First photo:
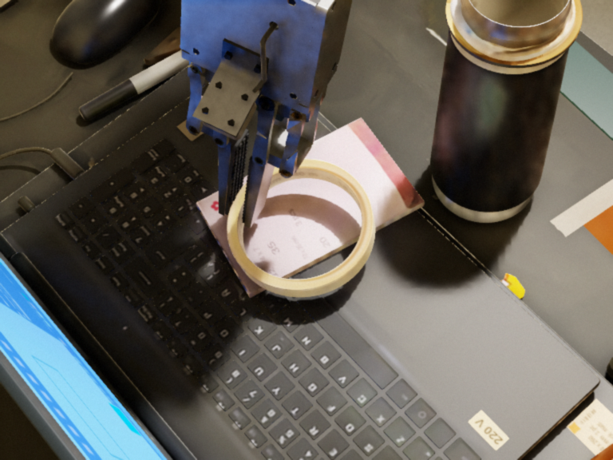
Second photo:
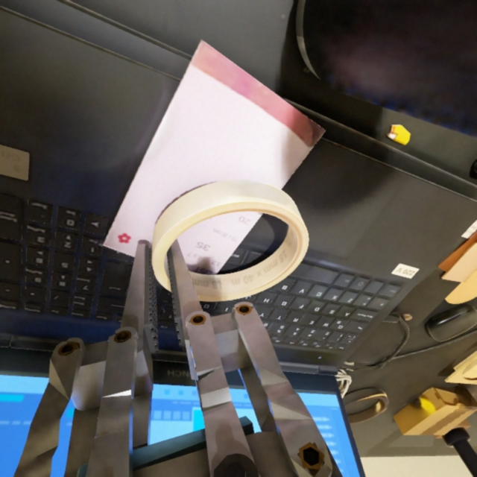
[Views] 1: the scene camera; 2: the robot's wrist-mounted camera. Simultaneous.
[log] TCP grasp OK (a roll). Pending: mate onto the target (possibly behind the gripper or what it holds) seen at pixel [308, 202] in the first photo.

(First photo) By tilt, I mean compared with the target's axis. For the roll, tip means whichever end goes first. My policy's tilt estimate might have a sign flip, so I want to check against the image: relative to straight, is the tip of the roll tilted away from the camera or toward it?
The tip is tilted away from the camera.

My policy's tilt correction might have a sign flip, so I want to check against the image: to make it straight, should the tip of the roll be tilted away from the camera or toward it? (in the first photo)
The tip should be tilted toward the camera.

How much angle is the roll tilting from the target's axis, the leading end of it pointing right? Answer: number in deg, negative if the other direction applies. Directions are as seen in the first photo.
6

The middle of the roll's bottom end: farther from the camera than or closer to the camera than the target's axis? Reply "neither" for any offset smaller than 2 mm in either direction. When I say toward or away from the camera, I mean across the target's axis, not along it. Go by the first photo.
Closer
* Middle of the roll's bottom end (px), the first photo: [303, 231]
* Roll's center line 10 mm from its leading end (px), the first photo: [301, 227]
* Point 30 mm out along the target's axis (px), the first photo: [306, 180]
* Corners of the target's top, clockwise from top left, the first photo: [193, 201], [362, 116], [425, 202], [249, 295]
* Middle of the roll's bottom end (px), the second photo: [227, 238]
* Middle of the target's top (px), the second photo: [206, 191]
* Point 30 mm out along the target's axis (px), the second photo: [210, 215]
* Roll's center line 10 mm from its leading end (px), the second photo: [229, 249]
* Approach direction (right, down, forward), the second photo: [-0.15, -0.57, 0.81]
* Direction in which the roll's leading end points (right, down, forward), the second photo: [-0.16, -0.72, 0.67]
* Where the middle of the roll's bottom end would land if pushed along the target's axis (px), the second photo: [225, 227]
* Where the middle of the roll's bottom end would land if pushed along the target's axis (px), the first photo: [304, 240]
